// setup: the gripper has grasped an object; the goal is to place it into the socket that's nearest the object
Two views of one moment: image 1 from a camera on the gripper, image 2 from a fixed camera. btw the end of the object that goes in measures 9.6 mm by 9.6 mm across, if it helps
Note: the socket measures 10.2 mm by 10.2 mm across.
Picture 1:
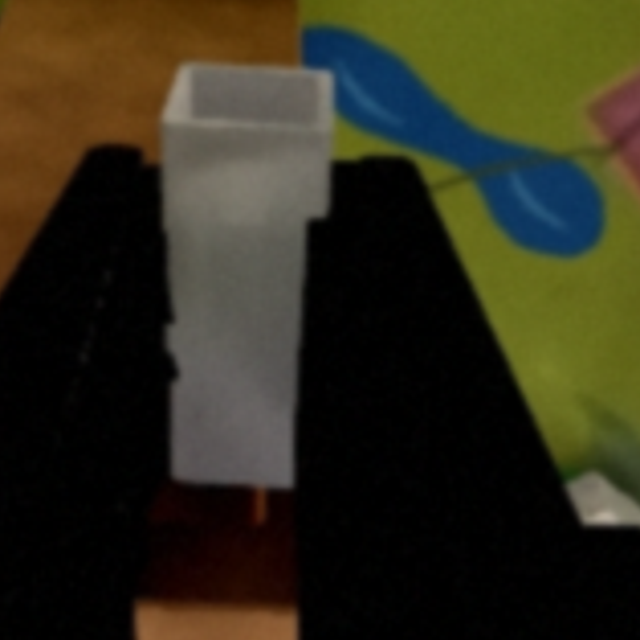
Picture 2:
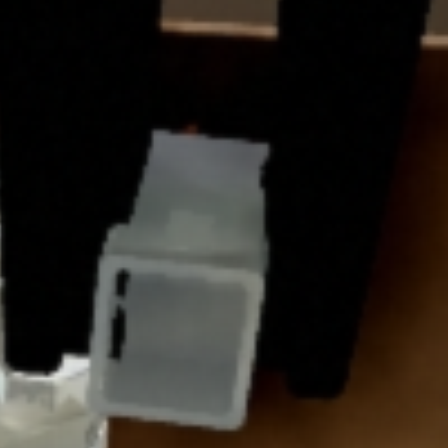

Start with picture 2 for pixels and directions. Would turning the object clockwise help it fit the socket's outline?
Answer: No.
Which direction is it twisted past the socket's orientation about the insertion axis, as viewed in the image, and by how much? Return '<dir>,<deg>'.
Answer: clockwise,3.1
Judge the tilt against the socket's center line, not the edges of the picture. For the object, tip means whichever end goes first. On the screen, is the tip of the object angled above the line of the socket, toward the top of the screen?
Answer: Yes
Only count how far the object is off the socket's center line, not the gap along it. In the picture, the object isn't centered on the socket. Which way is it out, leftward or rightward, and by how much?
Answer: Leftward, 3.2 mm
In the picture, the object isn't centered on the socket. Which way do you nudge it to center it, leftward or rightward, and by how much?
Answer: Rightward, 3.2 mm
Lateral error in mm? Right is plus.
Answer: -3.2 mm
